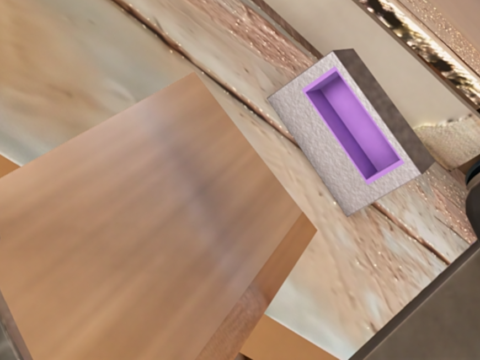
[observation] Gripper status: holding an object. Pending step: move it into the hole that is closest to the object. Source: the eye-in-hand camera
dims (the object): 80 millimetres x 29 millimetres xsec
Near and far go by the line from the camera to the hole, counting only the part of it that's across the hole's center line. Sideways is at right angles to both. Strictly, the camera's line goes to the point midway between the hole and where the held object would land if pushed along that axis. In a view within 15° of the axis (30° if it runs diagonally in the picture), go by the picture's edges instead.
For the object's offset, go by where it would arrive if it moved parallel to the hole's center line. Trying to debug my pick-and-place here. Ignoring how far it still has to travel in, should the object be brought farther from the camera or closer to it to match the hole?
Farther

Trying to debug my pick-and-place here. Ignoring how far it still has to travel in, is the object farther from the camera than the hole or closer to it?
Closer

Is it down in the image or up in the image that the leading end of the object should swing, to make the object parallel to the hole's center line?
down
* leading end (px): x=229, y=167
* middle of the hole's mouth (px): x=351, y=125
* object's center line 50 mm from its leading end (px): x=175, y=216
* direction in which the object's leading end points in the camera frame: [0.50, -0.27, 0.82]

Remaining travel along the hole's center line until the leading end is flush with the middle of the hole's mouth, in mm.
Can't tell exactly at this size: roughly 254 to 309 mm. A closer look would settle it.
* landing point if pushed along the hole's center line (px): x=379, y=105
